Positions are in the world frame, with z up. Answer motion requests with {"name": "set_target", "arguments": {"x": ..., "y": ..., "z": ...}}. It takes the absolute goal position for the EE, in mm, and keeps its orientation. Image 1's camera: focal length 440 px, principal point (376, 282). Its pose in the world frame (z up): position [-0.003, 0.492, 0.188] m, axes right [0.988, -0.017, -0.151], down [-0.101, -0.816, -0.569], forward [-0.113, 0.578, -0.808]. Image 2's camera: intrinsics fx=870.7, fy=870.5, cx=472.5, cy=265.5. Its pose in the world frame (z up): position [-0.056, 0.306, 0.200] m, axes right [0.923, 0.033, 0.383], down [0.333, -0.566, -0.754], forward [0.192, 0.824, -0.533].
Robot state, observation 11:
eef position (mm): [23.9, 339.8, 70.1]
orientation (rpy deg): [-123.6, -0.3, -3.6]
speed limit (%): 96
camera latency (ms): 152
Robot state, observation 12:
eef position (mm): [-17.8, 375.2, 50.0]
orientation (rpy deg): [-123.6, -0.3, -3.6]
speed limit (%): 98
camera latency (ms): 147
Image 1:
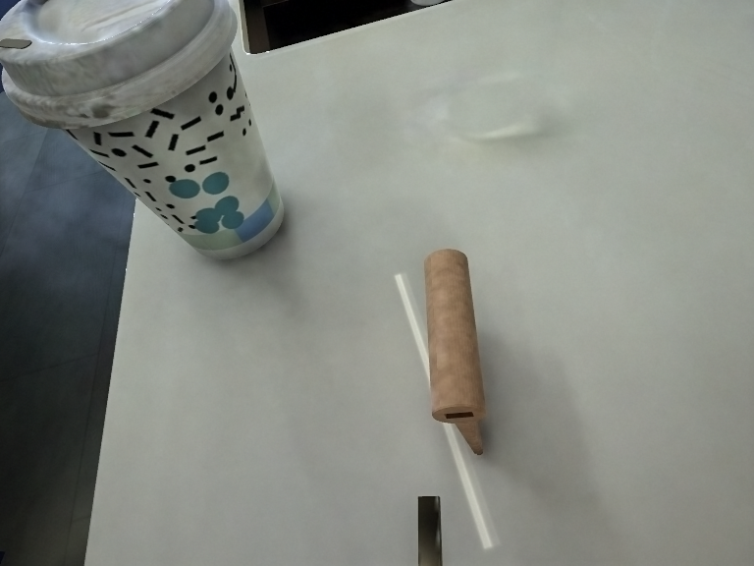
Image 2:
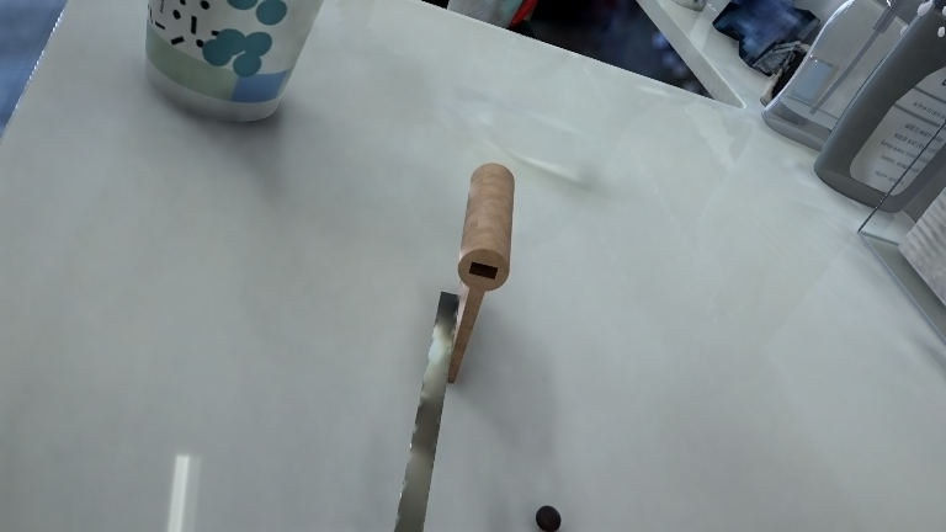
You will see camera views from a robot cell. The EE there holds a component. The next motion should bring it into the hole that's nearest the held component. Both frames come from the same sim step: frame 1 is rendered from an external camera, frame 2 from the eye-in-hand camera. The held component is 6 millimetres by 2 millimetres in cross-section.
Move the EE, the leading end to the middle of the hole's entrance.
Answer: {"name": "set_target", "arguments": {"x": -6.6, "y": 398.3, "z": 47.4}}

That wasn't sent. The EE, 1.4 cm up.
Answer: {"name": "set_target", "arguments": {"x": -17.8, "y": 375.2, "z": 64.0}}
